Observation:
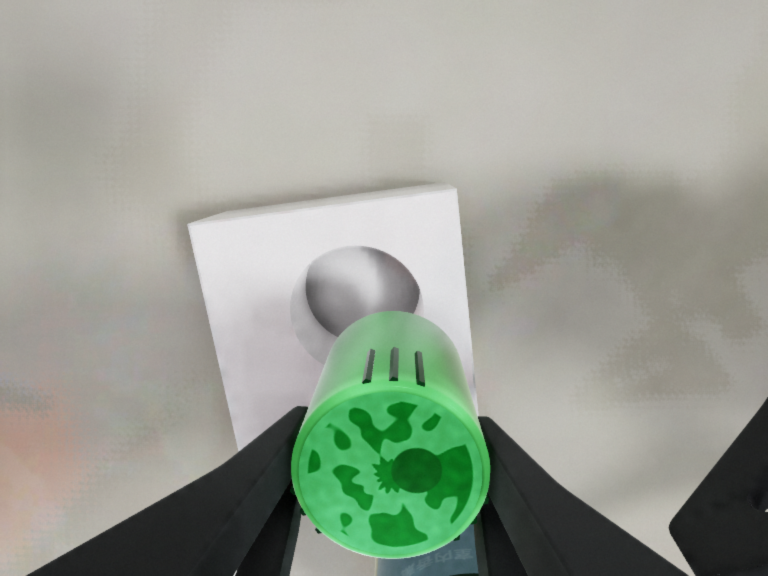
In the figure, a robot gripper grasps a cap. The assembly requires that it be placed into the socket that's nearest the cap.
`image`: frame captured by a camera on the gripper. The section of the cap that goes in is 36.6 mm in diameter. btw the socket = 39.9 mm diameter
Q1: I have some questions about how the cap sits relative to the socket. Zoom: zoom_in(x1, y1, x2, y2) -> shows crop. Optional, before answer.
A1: zoom_in(200, 170, 590, 560)
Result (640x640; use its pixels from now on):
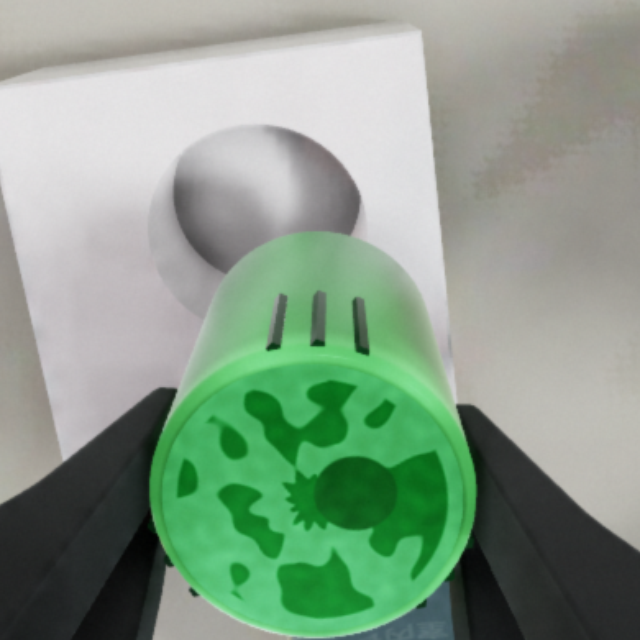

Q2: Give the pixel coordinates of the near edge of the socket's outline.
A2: x=268, y=124

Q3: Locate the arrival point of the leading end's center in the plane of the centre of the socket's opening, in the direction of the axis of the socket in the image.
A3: x=318, y=295

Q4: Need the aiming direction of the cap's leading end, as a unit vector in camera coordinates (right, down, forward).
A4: [0.03, -0.24, 0.97]

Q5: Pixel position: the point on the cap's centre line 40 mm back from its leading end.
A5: x=312, y=477

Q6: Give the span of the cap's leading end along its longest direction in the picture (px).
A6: 225 px

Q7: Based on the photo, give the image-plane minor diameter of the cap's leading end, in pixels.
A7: 208 px

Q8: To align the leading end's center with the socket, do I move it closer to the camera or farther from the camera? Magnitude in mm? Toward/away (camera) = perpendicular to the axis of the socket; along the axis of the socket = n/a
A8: closer, 10.6 mm

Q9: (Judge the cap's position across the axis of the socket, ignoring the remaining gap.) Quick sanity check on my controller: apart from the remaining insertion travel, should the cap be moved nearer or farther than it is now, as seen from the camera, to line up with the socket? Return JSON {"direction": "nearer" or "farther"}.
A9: {"direction": "nearer"}

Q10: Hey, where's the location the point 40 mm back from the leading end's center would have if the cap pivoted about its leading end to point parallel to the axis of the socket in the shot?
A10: x=316, y=480

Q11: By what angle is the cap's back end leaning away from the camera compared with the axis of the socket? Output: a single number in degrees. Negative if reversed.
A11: 0

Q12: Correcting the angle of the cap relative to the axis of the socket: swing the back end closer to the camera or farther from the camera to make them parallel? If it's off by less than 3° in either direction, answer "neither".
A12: neither

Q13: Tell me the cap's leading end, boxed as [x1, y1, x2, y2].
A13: [205, 230, 431, 440]

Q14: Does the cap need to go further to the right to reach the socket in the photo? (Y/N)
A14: N

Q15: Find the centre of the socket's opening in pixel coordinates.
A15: x=257, y=232

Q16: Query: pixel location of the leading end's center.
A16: x=317, y=338
